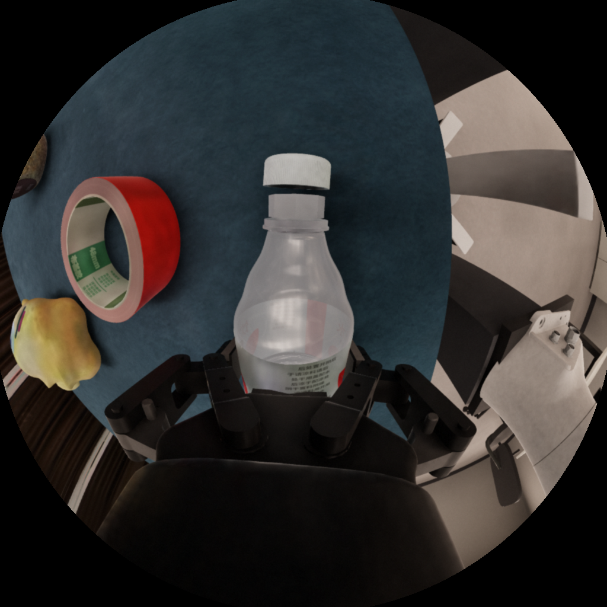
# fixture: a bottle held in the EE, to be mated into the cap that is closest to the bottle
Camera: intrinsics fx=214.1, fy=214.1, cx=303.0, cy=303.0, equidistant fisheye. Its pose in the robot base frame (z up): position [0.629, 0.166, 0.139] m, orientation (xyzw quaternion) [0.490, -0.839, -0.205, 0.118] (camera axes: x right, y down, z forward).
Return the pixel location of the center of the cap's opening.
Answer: (296, 186)

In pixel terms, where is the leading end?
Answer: (296, 195)

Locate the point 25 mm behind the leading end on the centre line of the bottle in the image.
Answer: (295, 245)

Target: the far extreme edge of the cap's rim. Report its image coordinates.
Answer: (296, 188)

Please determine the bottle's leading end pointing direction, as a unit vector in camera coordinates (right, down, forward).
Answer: [0.04, -0.90, -0.44]

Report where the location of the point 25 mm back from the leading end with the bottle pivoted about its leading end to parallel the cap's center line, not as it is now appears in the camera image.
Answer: (293, 245)

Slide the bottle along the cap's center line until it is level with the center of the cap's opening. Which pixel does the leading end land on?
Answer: (297, 186)

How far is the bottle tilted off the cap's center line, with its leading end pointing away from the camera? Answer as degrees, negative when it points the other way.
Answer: 1.3

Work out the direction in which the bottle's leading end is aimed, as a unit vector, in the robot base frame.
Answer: [0.85, -0.53, -0.02]

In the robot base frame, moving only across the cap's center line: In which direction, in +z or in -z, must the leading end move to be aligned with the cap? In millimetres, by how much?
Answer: Unclear from this view: probably between 18.0 mm -z and 10.0 mm +z. A closer look or another angle would help.

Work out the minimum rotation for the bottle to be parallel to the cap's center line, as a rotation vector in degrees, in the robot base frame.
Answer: [-1, -1, -1]

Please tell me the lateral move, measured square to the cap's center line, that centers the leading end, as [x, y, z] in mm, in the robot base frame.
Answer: [0.3, 0.5, -2.5]

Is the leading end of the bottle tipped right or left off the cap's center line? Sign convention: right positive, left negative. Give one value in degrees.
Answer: -1.4

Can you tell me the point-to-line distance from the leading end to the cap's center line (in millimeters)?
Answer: 2.6
